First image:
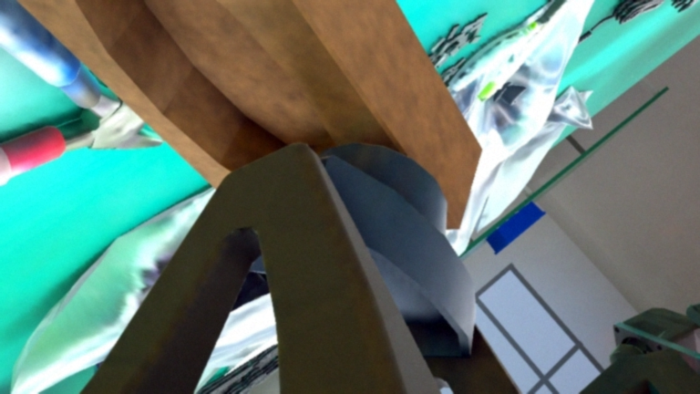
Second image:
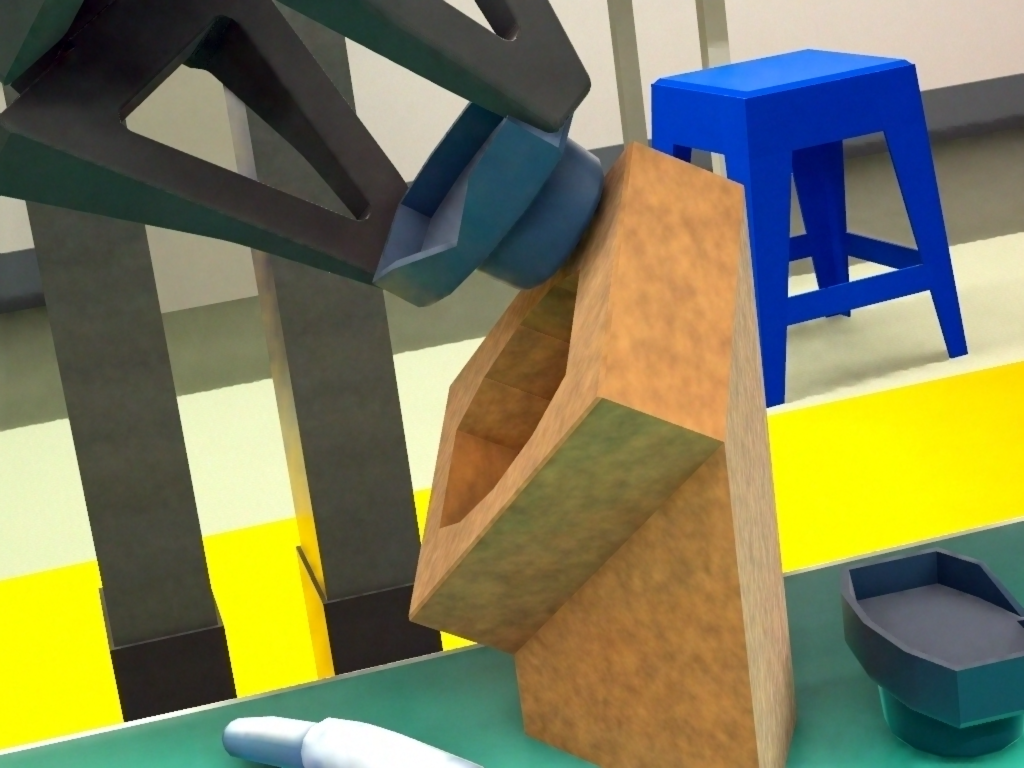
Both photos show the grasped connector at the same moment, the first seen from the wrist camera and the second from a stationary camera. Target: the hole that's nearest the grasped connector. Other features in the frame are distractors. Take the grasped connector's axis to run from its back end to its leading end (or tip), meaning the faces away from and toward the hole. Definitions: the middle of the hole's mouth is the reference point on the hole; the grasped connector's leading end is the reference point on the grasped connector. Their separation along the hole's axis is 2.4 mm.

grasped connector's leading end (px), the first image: (380, 185)
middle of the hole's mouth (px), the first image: (222, 99)
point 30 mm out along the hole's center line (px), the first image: (139, 235)
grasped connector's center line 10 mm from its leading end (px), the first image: (369, 232)
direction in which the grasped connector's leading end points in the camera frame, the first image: [0.21, -0.83, 0.51]
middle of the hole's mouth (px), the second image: (506, 404)
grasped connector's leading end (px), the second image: (566, 228)
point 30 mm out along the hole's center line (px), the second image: (348, 347)
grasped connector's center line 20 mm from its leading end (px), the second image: (466, 175)
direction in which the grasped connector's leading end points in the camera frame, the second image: [0.86, 0.44, 0.27]
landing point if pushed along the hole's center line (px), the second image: (578, 233)
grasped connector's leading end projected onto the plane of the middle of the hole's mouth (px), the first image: (384, 174)
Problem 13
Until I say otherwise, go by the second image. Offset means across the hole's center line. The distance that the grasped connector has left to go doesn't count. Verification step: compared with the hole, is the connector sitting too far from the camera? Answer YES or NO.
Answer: NO
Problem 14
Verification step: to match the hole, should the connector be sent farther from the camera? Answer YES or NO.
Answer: YES
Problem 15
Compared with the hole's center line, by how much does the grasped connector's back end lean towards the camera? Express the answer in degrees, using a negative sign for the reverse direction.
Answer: 0.6
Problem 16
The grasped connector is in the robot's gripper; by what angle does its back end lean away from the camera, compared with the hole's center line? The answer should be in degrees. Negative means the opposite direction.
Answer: -0.6
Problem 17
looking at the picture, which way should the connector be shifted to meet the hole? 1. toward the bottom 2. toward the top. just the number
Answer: 1
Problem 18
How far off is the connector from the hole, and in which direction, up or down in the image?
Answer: 32.3 mm up
